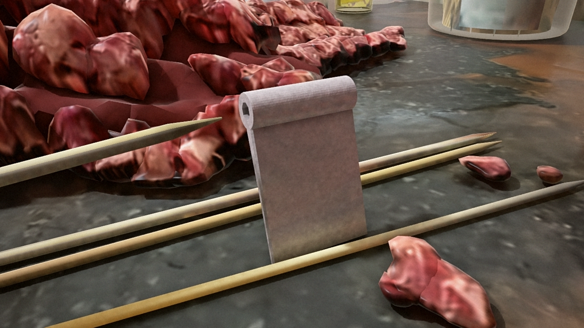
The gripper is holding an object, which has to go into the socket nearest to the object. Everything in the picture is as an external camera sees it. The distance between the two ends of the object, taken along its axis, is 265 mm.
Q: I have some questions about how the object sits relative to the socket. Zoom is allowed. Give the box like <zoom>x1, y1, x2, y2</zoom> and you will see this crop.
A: <zoom>130, 70, 290, 230</zoom>
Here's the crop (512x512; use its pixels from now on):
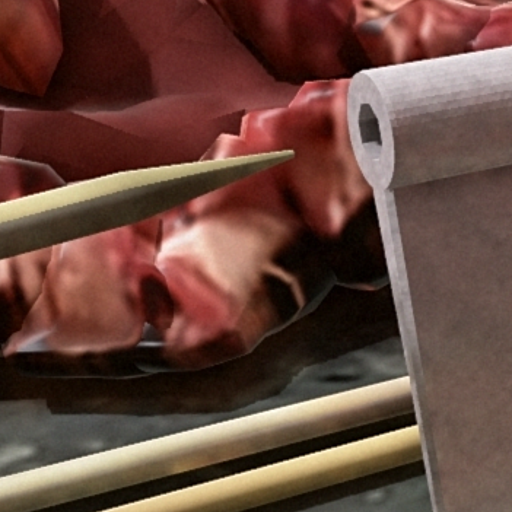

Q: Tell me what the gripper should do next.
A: Tilt the object's tail end 4.3° toward the top of the picture, pivoting on its leading end. Move the object 0.7 mm toward the top of the picture and 1.6 mm toward the viewer. Then push it straight in.

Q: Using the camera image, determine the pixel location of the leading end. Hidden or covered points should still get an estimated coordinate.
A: [293, 153]

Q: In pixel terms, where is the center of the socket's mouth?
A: [369, 132]

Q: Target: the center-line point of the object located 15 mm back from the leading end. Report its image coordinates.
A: [139, 194]

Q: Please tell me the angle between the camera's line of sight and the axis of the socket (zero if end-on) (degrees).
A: 69.5

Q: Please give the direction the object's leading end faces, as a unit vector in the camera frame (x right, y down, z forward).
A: [0.88, -0.29, 0.38]

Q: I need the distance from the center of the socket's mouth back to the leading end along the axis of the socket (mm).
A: 7.5

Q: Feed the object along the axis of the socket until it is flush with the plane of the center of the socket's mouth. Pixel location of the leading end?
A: [365, 140]
